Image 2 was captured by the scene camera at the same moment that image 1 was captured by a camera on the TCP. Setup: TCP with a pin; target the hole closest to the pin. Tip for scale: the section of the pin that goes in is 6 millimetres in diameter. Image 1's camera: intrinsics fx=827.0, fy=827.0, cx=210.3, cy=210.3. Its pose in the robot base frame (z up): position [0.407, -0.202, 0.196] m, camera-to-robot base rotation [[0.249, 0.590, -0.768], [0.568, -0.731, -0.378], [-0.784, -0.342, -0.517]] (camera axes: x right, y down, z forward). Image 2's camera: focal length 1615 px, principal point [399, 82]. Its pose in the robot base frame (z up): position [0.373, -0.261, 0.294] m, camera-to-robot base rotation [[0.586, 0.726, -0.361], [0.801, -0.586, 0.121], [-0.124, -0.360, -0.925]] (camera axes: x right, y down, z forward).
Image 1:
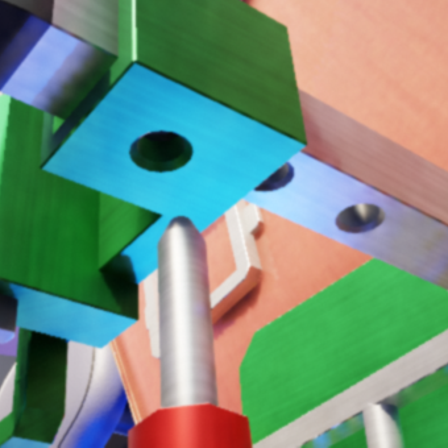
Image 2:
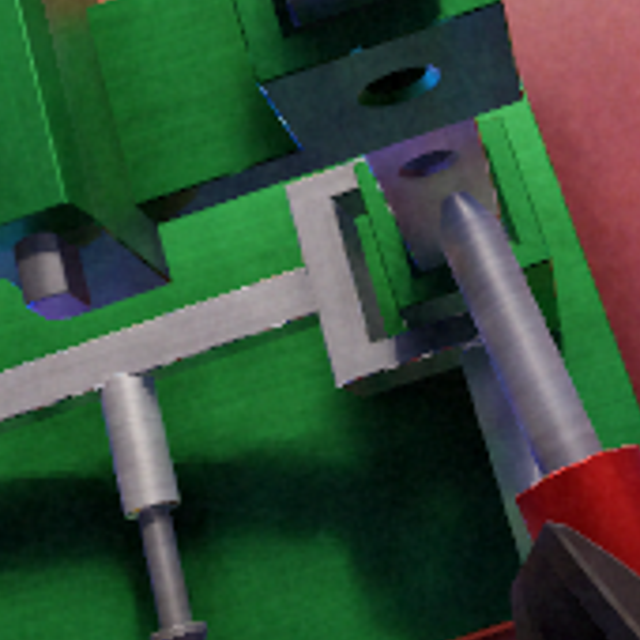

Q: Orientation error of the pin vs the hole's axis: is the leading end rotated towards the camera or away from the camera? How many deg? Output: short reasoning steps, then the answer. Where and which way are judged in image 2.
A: If it were straight, the pin would be seen about 73° from end-on
It's seen about 69° from end-on
Its rear end leans 73 - 69 = 4° towards the camera, so its leading end points away from the camera
Final answer: 4° away

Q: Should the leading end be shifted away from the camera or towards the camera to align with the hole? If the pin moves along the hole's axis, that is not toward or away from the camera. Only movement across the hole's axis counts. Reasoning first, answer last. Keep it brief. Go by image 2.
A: Image 2: leading end at [453, 196], hole at [397, 85]
Image 1: leading end at [180, 221], hole at [161, 151]
Let g be the gap along the axis, d the offset away from image 2's camera, and s the offset to the right in image 2
s ≈ 1.7 mm
In image 2 it looks 11.9 mm out along the axis: 0.93 g + 0.36 d = 11.9
In image 1 it looks 2.1 mm across the axis (right is positive): 0.8 d + 0.6 s = 2.1
Solving: g = 12.3 mm, d = 1.4 mm
Final answer: towards

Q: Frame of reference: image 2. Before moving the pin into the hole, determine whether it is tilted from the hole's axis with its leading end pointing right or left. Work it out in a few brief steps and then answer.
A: Leading end at [453, 196]
30 mm back along its center line: [582, 485]
If it were straight, that would be at [555, 499]
The difference has a component of 29.1 px right
At about 11.17 px/mm, that's 29.1 / 11.17 = 2.6 mm
Its rear end leans asin(2.6 / 30) = 5° that way, so its leading end points left
Final answer: left
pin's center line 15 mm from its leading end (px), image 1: [185, 320]
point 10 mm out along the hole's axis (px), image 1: [163, 210]
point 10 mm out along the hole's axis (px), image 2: [428, 176]
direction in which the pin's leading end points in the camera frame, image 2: [-0.37, -0.83, 0.43]
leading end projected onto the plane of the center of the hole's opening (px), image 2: [415, 84]
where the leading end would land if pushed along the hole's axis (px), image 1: [176, 147]

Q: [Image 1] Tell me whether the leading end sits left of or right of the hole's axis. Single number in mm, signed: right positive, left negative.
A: 2.1

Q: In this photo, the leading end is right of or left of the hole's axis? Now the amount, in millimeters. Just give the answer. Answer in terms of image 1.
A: 2.1 mm right
